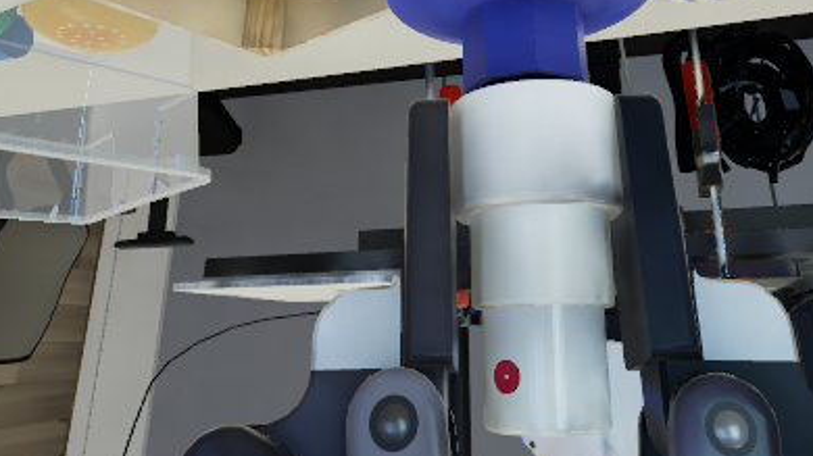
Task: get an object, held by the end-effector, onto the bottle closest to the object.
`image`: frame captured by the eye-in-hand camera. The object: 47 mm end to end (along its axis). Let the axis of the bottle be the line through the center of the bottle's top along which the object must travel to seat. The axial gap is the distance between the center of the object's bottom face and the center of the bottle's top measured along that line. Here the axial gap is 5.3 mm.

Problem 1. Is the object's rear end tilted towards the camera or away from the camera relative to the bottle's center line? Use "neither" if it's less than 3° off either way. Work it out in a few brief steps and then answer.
If it were straight, the object would be seen about 72° from end-on
It's seen about 71° from end-on
Its rear end leans 72 - 71 = 1° towards the camera, so its leading end points away from the camera
So: neither
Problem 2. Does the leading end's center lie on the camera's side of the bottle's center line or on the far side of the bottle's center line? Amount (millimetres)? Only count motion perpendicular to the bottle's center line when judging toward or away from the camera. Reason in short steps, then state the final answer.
Leading end at (532, 108), bottle at (527, 92)
Gap along the axis ≈ 5.3 mm
Pushed straight on, it lands at (530, 78)
Its miss has a component of 13.5 px towards the camera
Scale that way ≈ 1.95 px/mm
Offset = 13.5 / 1.95 = 6.9 mm
So: Camera's side, 6.9 mm
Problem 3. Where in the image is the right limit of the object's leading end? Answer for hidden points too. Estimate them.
(617, 103)
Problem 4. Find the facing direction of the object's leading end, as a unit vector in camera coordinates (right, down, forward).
[-0.01, -0.92, 0.40]
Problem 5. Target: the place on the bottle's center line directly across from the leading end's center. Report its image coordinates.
(529, 120)
